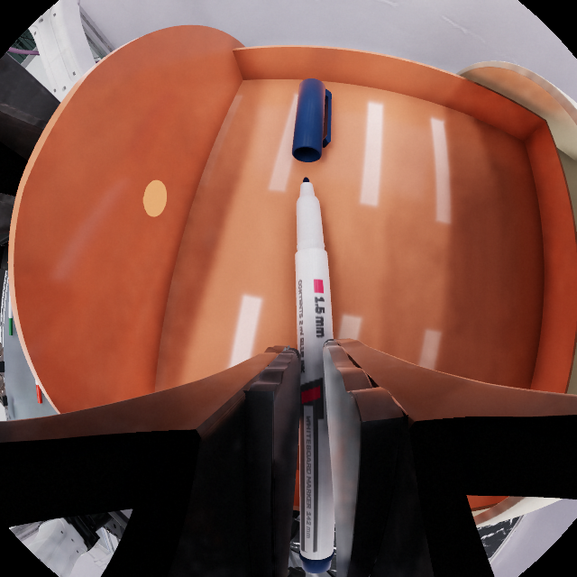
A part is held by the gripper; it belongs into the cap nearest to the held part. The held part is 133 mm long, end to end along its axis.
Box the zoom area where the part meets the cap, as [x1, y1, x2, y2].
[270, 130, 400, 260]
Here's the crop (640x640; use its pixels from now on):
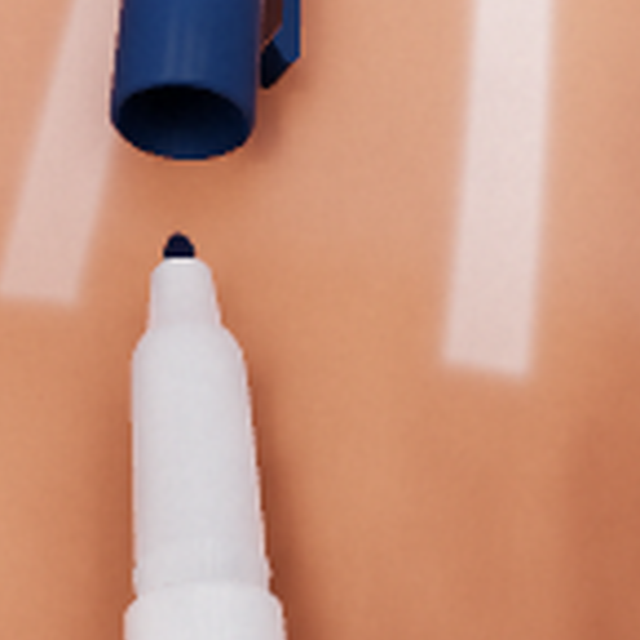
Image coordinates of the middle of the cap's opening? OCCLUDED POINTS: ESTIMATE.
[181, 123]
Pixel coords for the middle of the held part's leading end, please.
[177, 235]
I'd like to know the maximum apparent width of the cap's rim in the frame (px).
131 px
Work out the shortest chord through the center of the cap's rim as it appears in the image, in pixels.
73 px
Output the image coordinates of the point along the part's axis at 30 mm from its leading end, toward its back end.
[201, 578]
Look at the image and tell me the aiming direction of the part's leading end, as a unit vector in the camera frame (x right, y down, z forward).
[-0.01, -0.94, 0.34]
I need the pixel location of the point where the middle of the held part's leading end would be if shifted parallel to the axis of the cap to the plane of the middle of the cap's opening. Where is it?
[184, 157]
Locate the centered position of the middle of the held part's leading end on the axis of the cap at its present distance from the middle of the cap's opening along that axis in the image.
[174, 202]
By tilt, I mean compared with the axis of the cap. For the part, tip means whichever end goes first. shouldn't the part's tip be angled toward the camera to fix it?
yes
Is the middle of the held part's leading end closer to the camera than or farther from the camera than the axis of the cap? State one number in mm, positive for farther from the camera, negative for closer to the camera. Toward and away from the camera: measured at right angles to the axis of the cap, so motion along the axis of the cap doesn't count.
4.7
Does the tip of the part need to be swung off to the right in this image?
Yes.
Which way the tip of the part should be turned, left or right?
It should be turned to the right.
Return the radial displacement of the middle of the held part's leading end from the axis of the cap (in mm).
4.7 mm
